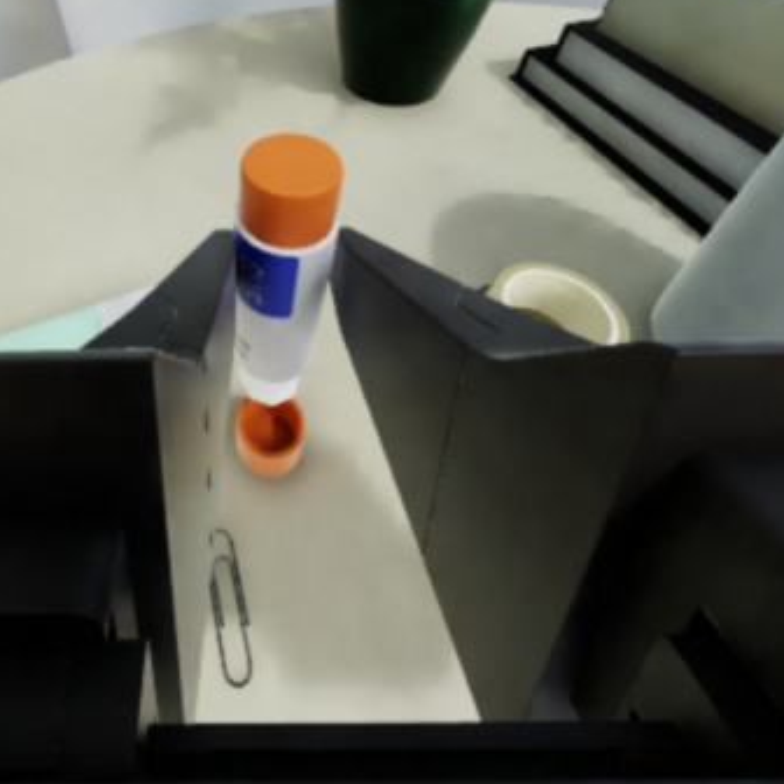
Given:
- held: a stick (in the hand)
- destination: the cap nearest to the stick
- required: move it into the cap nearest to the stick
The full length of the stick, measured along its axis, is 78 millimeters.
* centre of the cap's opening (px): (270, 421)
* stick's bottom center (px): (269, 376)
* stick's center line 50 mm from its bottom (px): (281, 263)
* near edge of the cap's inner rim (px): (268, 452)
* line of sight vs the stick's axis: 27 degrees
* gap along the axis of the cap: 25.4 mm
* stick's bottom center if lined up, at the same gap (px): (274, 385)
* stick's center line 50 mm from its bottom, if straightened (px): (278, 268)
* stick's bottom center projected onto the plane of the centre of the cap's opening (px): (266, 412)
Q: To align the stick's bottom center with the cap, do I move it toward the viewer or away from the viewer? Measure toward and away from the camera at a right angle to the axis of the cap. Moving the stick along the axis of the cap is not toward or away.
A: toward
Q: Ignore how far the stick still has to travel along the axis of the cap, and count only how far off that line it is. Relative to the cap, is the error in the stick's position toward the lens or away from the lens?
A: Away from the lens
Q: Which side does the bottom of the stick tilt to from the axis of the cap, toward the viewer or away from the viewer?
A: toward
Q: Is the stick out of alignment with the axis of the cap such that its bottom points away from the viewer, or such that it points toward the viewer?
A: toward
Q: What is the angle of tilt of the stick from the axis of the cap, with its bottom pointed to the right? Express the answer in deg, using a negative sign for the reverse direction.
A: -1
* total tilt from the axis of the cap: 2 degrees
